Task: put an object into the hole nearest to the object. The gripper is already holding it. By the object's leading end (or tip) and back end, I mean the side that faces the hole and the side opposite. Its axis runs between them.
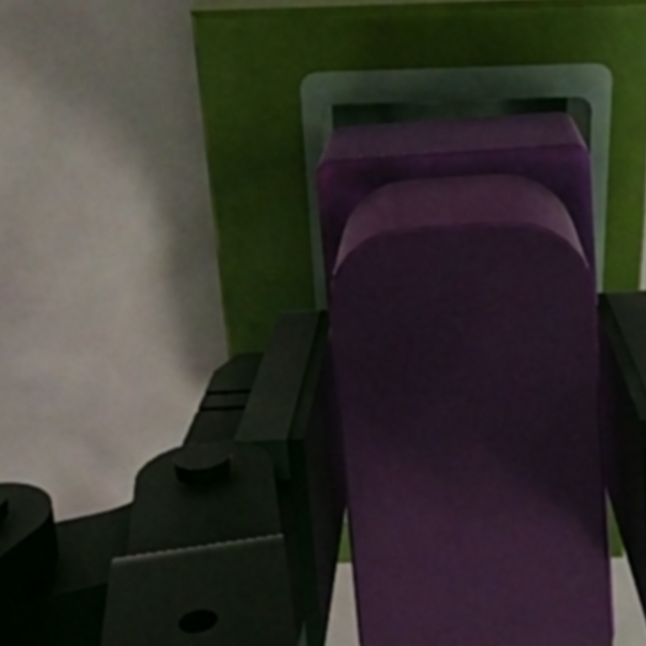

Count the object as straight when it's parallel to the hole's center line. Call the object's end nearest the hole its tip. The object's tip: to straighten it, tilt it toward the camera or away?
Toward, by 15°.
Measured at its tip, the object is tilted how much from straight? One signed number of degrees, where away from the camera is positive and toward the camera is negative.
+15°
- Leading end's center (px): [466, 353]
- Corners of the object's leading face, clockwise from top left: [327, 127], [573, 110], [597, 567], [367, 577]
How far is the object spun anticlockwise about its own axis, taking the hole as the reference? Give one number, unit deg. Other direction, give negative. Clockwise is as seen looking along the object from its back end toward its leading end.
3
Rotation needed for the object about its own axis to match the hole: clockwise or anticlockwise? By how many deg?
Clockwise, 3°
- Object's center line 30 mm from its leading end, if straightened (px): [482, 524]
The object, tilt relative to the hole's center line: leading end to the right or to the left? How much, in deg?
Right, 1°
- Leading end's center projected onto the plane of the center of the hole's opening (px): [461, 302]
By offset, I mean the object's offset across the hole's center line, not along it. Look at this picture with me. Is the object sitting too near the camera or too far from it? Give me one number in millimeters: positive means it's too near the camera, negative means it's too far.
+2.1 mm
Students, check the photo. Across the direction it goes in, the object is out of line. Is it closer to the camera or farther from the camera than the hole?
Closer
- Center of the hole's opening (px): [458, 314]
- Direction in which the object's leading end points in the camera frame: [0.06, -0.19, 0.98]
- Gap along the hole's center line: 11.5 mm
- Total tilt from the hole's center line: 15°
